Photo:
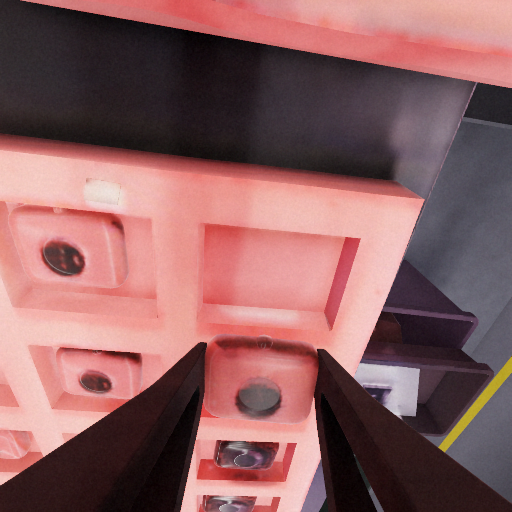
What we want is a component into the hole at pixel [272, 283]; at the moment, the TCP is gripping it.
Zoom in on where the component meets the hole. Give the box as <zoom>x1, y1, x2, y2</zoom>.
<zoom>140, 190, 420, 470</zoom>
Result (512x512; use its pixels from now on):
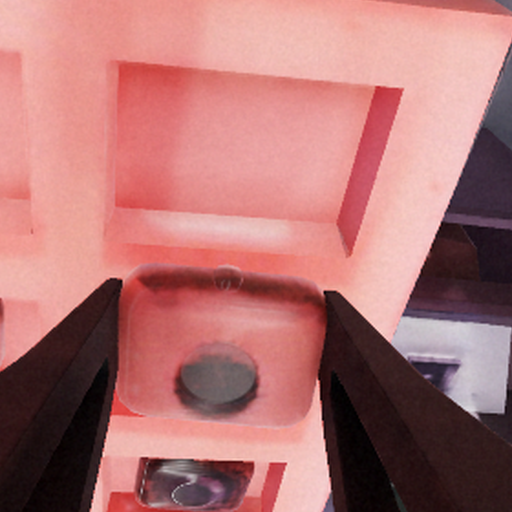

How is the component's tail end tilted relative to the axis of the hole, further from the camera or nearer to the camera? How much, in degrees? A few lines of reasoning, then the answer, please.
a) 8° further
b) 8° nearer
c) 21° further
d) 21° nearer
Leading end at [219, 333]
10 mm back along its center line: [218, 371]
If it were straight, that would be at [220, 376]
The difference has a component of 4.8 px nearer to the camera
At about 3.33 px/mm, that's 4.8 / 3.33 = 1.4 mm
Its tail end leans asin(1.4 / 10) = 8° that way, so its leading end points further from the camera
Answer: b

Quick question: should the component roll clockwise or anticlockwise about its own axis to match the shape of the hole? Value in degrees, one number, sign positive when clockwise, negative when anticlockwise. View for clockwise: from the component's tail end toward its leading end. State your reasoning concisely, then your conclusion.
Across its leading end, its midline runs from [122, 324] to [316, 342]
Matched to the hole, that would run from [122, 322] to [316, 344]
So it's rolled about 1° anticlockwise
Answer: 1

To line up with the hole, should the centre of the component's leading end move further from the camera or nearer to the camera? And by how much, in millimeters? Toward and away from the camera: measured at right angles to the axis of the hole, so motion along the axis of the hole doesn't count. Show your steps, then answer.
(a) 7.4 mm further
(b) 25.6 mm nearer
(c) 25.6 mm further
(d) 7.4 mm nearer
Leading end at [219, 333], hole at [241, 170]
Gap along the axis ≈ 22.6 mm
Pushed straight in, it lands at [216, 257]
Its miss has a component of 85.1 px further from the camera
Scale that way ≈ 3.33 px/mm
Offset = 85.1 / 3.33 = 25.6 mm
Answer: b

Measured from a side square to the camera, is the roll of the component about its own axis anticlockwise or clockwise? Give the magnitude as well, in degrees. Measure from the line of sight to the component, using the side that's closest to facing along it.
Clockwise, 4°

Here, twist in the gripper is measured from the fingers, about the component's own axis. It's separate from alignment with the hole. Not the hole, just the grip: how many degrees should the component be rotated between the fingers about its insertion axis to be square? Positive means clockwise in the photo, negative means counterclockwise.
-3°

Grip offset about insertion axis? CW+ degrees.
+3°

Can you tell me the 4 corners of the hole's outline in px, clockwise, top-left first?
[105, 58], [405, 86], [350, 259], [102, 242]

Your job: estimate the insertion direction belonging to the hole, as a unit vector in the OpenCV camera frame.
[-0.02, -0.48, 0.88]

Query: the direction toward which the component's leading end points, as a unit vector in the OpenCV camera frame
[0.03, -0.35, 0.94]

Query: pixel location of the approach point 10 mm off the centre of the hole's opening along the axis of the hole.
[245, 197]
